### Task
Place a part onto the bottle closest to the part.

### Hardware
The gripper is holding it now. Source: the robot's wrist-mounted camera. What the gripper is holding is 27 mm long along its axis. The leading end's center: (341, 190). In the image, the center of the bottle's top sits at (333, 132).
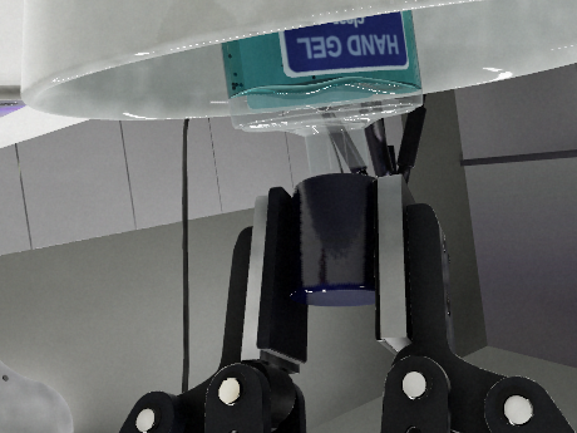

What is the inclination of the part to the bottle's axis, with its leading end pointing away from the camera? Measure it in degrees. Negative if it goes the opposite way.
24
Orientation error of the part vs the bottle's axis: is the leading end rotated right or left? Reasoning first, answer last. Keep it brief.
Leading end at (341, 190)
20 mm back along its center line: (342, 270)
If it were straight, that would be at (352, 269)
The difference has a component of 9.7 px left
At about 4.15 px/mm, that's 9.7 / 4.15 = 2.3 mm
Its back end leans asin(2.3 / 20) = 7° that way, so its leading end points right
Answer: right
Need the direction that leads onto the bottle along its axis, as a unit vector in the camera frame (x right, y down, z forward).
[-0.13, -0.99, -0.03]
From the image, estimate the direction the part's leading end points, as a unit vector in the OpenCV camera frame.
[-0.02, -0.92, 0.39]
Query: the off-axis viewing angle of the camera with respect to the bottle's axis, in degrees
88
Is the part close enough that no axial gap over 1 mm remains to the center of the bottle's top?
no
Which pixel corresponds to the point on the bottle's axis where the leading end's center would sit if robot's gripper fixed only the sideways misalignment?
(341, 189)
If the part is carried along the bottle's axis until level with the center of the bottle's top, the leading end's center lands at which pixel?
(333, 132)
